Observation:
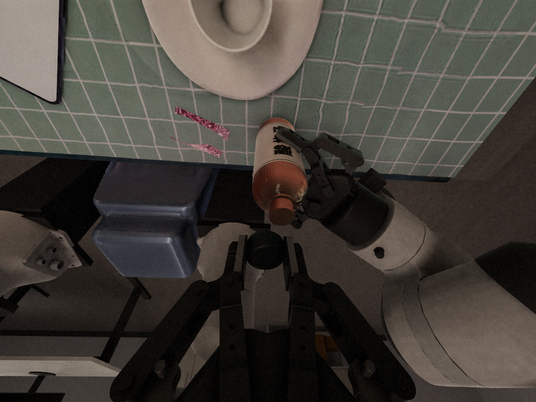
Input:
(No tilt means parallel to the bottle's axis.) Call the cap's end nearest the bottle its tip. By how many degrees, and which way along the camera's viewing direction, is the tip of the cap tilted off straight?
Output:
7° away from the camera
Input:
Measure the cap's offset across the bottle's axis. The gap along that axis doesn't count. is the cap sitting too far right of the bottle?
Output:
no
